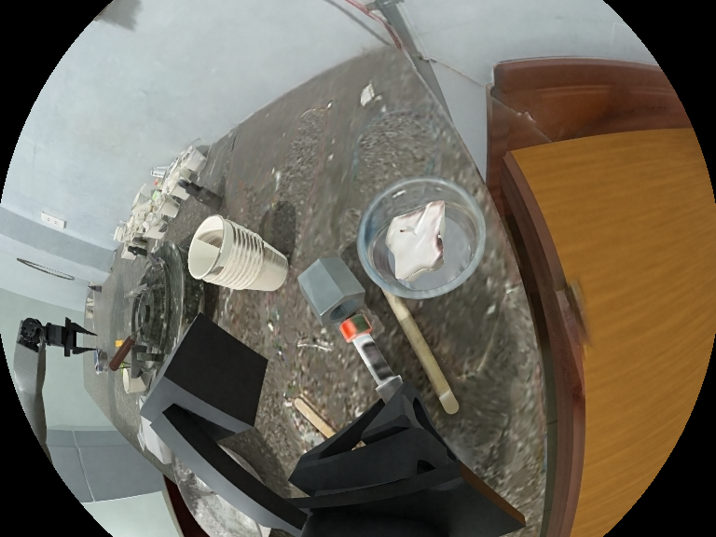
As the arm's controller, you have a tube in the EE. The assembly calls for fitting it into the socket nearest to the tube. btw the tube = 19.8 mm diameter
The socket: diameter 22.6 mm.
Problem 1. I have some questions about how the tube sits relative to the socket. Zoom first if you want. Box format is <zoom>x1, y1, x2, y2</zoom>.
<zoom>300, 260, 460, 420</zoom>
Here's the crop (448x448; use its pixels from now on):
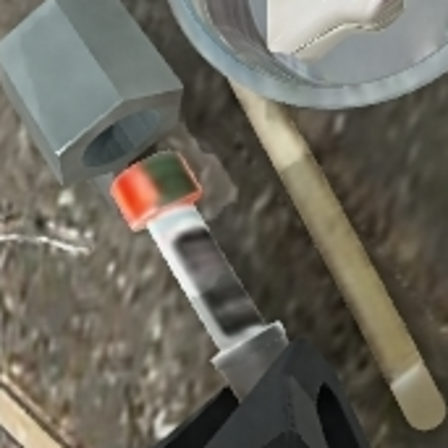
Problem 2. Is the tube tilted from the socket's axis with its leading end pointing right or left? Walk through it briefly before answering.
Leading end at [143, 168]
50 mm back along its center line: [244, 340]
If it were straight, that would be at [258, 331]
The difference has a component of 16.3 px left
At about 4.22 px/mm, that's 16.3 / 4.22 = 3.9 mm
Its back end leans asin(3.9 / 50) = 4° that way, so its leading end points right
So: Right
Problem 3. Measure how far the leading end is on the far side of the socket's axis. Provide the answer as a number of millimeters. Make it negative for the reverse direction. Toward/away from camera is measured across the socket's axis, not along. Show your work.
Leading end at [143, 168], socket at [121, 138]
Gap along the axis ≈ 6.9 mm
Pushed straight in, it lands at [128, 147]
Its miss has a component of 11.1 px away from the camera
Scale that way ≈ 1.39 px/mm
Offset = 11.1 / 1.39 = 8.0 mm
So: +8.0
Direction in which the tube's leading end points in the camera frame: [-0.49, -0.78, 0.39]
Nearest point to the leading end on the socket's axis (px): [136, 160]
